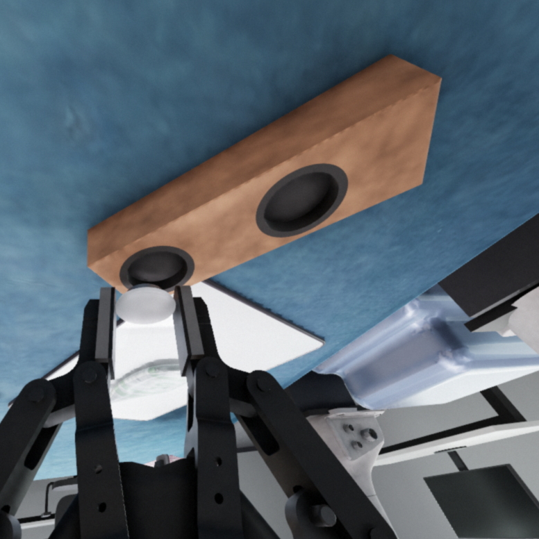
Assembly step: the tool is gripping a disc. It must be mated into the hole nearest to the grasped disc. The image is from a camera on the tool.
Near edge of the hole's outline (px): [154, 251]
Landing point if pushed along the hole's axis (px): [141, 273]
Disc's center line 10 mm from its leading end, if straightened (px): [147, 311]
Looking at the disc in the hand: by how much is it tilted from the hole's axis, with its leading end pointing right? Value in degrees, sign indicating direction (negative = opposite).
4
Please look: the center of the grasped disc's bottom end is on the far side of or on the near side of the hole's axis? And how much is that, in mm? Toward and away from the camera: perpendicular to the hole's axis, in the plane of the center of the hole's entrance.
Near side, 1 mm
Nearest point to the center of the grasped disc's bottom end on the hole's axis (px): [161, 293]
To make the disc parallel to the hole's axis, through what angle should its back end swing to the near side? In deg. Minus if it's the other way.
1
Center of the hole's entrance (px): [157, 272]
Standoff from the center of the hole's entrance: 14 mm
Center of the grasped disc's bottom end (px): [144, 294]
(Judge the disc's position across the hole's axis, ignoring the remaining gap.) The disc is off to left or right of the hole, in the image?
Left
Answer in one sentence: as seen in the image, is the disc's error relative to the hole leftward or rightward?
Its error is leftward.
